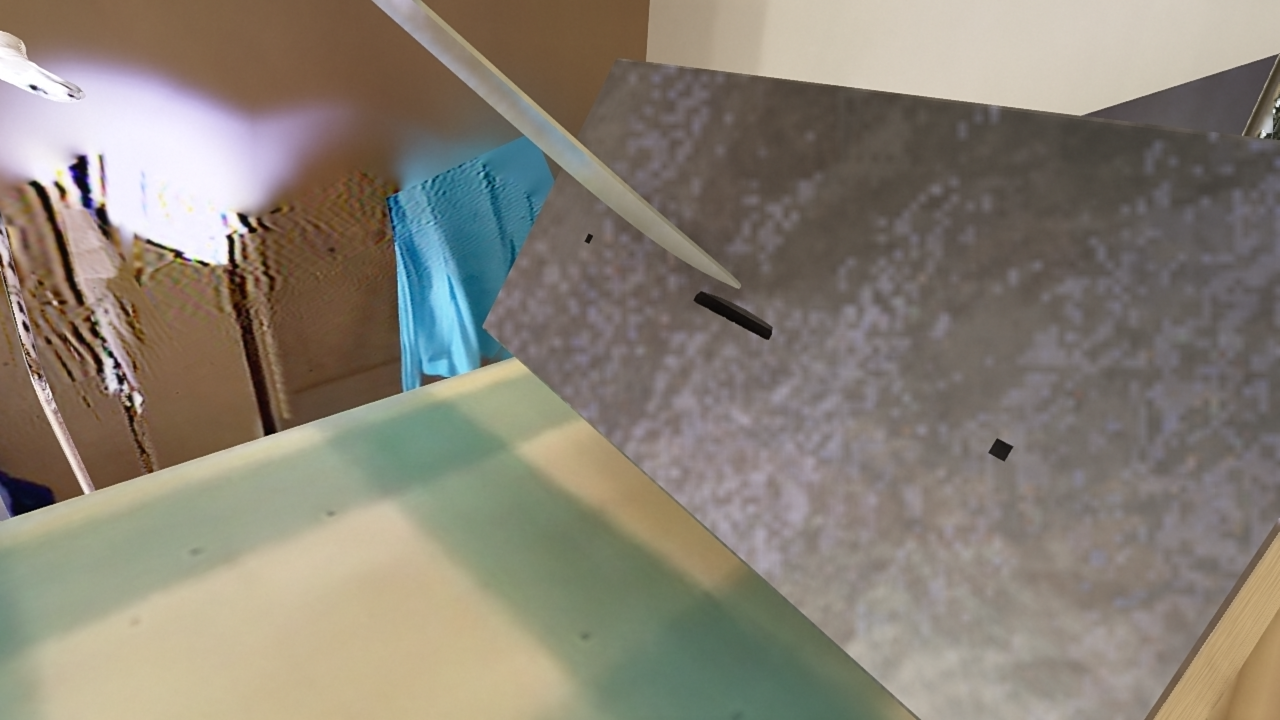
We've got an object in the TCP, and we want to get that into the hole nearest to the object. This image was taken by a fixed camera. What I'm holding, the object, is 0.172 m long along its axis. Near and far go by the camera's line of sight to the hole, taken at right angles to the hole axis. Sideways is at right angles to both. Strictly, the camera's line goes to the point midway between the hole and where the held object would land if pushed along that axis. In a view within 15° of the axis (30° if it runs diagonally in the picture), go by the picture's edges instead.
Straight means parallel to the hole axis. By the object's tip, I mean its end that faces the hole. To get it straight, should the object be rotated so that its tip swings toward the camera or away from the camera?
Toward the camera
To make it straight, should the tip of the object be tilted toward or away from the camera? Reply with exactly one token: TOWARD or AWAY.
TOWARD
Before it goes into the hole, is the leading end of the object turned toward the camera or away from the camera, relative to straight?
away
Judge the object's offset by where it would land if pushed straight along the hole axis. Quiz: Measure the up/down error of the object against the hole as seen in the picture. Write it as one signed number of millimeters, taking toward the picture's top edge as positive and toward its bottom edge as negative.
+3.3 mm
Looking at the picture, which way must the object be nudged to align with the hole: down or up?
Down
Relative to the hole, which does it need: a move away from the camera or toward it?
toward
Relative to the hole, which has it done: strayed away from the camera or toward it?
away
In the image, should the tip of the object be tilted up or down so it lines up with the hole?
up
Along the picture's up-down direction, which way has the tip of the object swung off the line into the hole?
Downward
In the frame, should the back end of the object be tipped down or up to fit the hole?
down
